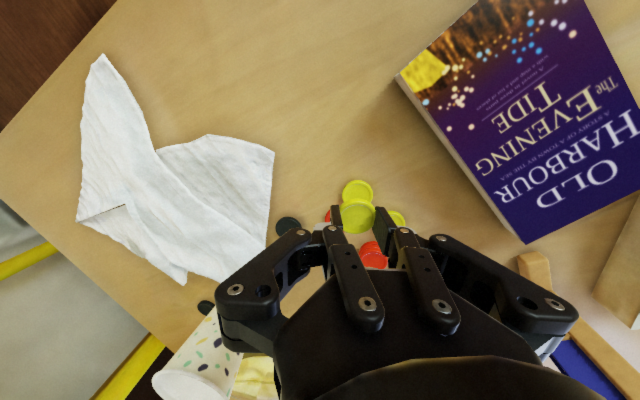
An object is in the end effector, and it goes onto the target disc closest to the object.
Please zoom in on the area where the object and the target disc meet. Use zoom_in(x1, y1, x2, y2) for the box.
zoom_in(300, 130, 420, 250)
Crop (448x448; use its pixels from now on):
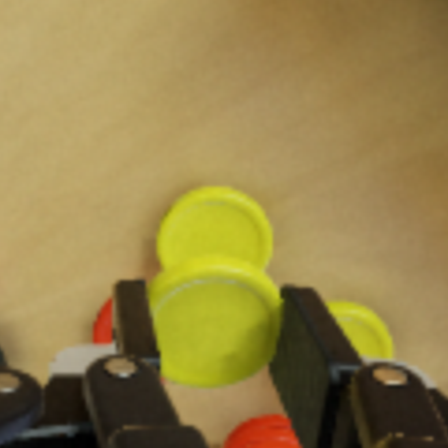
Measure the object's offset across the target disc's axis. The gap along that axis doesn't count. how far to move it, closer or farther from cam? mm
farther, 5.8 mm
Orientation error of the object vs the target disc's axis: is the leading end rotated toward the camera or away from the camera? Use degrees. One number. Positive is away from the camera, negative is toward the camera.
-6
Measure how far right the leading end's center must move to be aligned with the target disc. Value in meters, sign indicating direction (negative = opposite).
+0.0018
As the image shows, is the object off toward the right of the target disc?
No
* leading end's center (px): [207, 316]
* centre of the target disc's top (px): [213, 246]
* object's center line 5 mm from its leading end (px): [210, 330]
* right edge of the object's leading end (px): [282, 311]
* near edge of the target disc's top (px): [213, 192]
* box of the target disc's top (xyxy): [156, 192, 273, 297]
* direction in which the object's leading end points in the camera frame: [0.02, -0.51, 0.86]
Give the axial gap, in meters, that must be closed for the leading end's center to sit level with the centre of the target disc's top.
Hard to tell from this far: about 0.0330 to 0.0560 m. A closer look would settle it.
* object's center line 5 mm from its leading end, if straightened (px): [207, 328]
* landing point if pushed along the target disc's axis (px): [206, 227]
